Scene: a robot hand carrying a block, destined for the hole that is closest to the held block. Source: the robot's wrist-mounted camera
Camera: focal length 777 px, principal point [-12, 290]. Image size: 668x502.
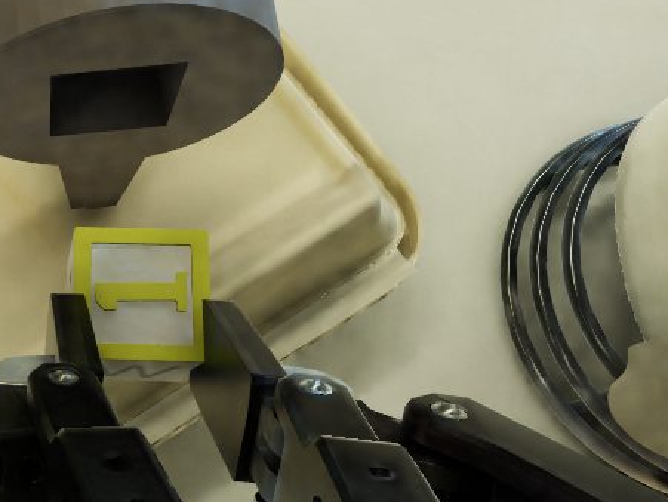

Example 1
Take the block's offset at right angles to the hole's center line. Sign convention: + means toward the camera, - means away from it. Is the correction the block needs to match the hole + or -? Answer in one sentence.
The correction is -.

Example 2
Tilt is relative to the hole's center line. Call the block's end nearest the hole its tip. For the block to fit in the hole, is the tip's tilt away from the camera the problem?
Yes

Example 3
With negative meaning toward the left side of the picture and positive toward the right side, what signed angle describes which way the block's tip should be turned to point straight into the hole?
-6°

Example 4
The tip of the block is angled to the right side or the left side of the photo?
It is angled to the right side.
